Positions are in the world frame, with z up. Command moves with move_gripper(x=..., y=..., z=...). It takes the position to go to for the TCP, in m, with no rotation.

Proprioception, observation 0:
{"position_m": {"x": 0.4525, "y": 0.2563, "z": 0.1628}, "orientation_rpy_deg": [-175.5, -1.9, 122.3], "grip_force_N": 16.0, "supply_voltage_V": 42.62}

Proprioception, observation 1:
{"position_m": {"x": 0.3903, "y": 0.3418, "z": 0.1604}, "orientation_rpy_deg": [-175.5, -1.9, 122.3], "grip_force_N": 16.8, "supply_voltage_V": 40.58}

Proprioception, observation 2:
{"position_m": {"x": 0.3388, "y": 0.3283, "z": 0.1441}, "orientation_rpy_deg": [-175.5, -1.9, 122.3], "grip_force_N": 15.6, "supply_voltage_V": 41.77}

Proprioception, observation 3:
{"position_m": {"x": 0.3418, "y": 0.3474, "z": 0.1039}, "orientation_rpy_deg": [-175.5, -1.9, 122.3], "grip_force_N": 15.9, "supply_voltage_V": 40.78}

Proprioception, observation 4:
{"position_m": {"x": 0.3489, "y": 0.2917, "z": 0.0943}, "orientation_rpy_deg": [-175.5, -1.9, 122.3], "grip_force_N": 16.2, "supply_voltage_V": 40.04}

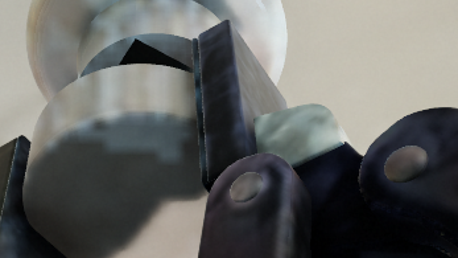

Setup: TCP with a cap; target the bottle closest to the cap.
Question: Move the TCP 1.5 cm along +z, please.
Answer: move_gripper(x=0.3489, y=0.2917, z=0.1093)

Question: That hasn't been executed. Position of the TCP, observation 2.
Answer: {"x": 0.3388, "y": 0.3283, "z": 0.1441}
